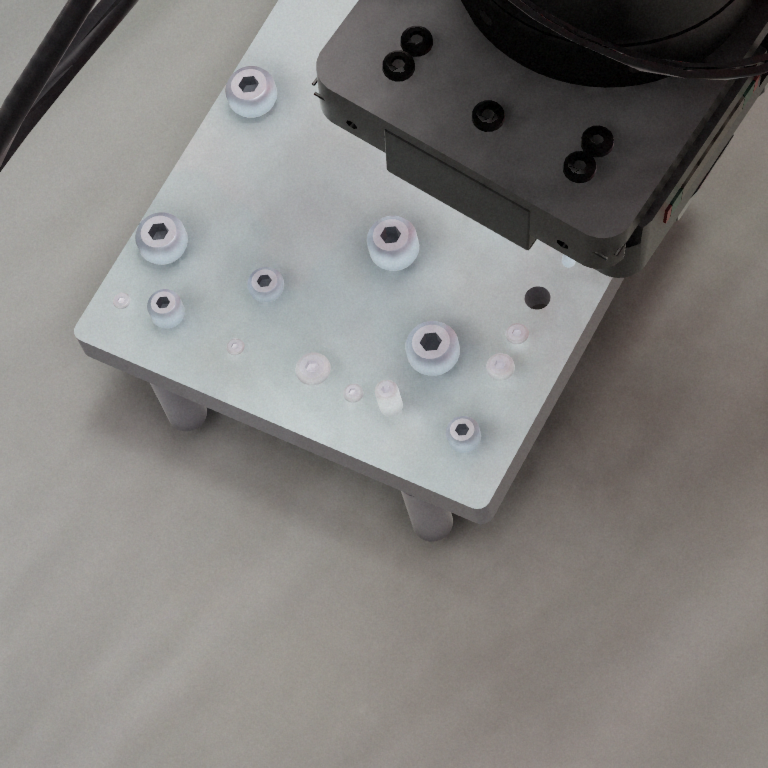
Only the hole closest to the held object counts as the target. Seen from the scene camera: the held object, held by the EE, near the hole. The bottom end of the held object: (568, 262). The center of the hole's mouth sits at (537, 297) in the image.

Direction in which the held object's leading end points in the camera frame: [-0.02, 0.33, 0.94]
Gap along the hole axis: 6.6 mm
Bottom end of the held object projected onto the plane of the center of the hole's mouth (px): (570, 275)

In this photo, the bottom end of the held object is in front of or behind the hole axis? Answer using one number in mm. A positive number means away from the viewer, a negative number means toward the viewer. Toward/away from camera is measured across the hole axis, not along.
4.4

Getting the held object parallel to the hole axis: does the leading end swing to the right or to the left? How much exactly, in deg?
Can't tell exactly from this view: somewhere between 18 deg left and 14 deg right. I'd look again from closer, or from another side.

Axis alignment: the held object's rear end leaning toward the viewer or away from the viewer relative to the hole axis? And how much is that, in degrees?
Unclear from this view: somewhere between 34 deg toward and 2 deg away. A closer look or another angle would help.
